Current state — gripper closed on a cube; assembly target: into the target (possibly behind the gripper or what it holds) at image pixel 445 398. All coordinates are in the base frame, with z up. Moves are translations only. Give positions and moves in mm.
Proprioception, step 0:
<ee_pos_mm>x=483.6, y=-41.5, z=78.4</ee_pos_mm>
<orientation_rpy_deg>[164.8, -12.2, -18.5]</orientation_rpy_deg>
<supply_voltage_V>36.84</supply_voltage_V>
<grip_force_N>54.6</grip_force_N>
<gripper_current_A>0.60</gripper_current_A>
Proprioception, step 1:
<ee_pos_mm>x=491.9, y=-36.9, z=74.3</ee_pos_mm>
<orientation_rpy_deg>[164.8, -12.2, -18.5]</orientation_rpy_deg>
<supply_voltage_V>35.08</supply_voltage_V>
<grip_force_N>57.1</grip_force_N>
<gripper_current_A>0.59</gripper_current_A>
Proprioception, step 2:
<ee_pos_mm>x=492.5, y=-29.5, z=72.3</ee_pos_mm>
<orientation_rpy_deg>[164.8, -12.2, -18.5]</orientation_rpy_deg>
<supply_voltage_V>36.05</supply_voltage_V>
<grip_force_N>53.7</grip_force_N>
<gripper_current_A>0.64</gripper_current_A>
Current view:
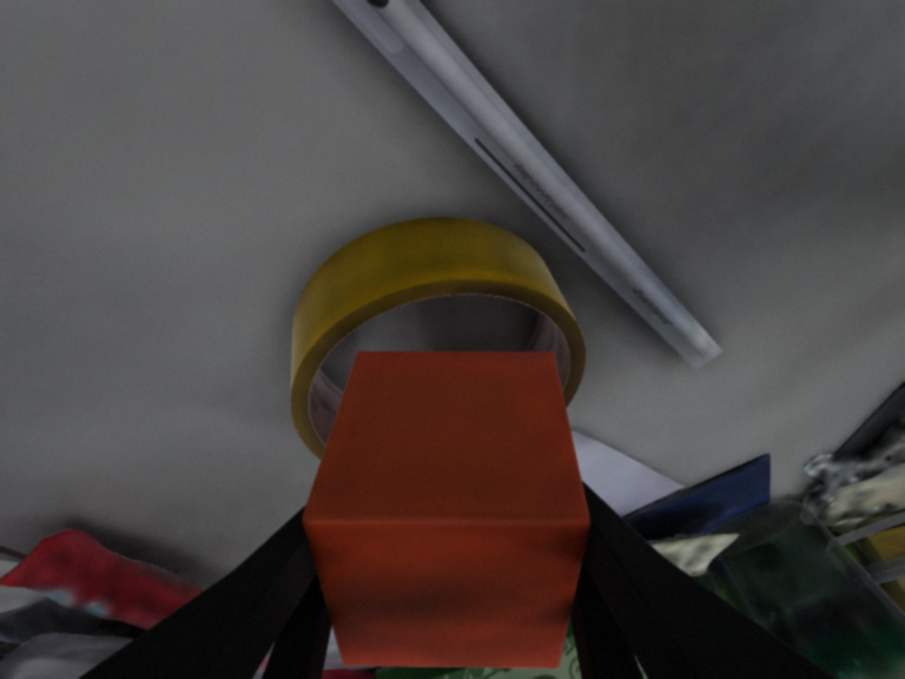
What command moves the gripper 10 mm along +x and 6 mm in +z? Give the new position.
x=502.5, y=-29.5, z=78.3
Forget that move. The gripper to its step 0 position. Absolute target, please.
x=483.6, y=-41.5, z=78.4
